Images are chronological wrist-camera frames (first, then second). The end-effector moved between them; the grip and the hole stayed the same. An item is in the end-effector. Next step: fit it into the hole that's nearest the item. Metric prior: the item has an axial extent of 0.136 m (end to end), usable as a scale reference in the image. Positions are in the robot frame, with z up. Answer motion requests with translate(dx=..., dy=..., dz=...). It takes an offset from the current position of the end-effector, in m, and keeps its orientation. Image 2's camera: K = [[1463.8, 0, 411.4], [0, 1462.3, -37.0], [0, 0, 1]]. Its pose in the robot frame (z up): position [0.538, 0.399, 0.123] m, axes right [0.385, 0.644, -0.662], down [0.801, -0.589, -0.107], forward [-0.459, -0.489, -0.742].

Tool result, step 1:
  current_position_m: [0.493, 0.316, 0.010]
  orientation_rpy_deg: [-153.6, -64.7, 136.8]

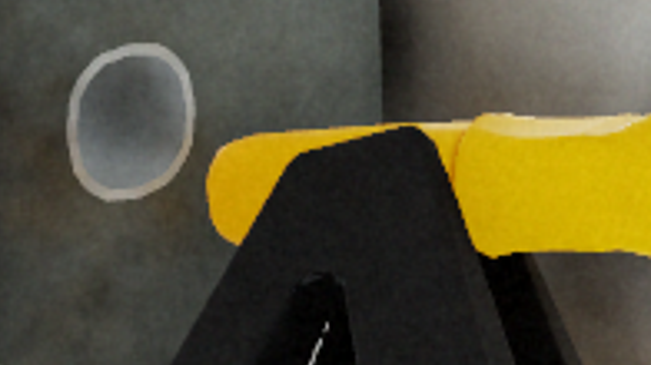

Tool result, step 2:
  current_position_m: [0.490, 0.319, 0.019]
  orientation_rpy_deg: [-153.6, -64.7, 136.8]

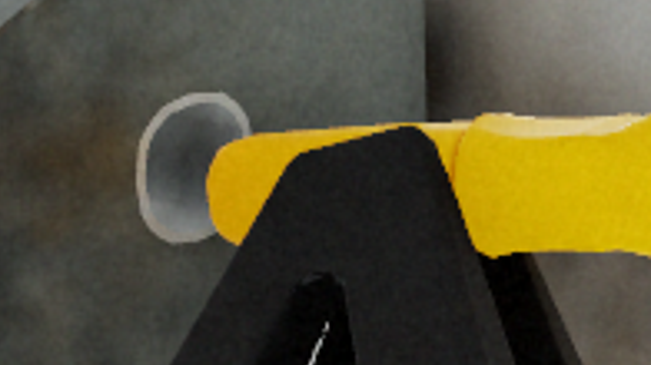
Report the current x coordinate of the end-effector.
0.490 m
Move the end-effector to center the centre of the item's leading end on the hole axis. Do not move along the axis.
translate(dx=-0.001, dy=0.001, dz=-0.001)
